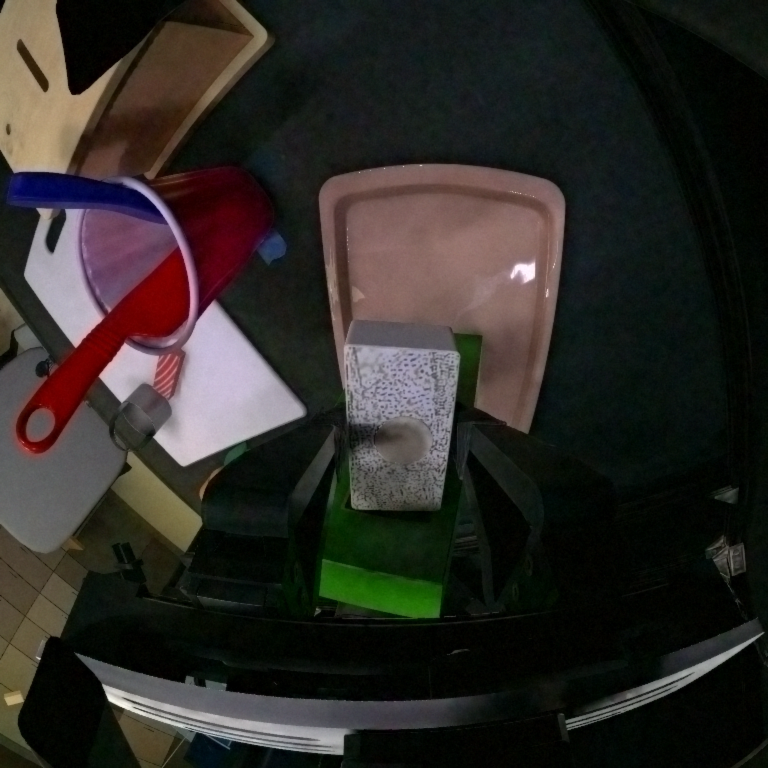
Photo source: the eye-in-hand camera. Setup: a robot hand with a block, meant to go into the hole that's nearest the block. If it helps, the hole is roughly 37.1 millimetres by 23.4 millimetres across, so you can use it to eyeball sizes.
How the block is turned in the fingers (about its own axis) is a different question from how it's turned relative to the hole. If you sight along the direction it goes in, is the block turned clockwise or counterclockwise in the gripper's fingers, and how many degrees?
Clockwise, 2 degrees
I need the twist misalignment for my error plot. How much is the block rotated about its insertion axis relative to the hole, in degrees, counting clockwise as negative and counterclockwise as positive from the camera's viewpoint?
14°
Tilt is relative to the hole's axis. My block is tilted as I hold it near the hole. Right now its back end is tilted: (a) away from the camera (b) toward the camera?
a
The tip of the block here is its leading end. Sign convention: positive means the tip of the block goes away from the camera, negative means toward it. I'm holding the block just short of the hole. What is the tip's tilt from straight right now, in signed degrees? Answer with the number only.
-7
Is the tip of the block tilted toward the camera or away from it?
toward
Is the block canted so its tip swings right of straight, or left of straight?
Left
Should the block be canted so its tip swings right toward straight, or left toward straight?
Right
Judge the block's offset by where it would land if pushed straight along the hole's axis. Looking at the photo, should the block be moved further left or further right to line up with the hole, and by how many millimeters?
Further left, 1.7 mm
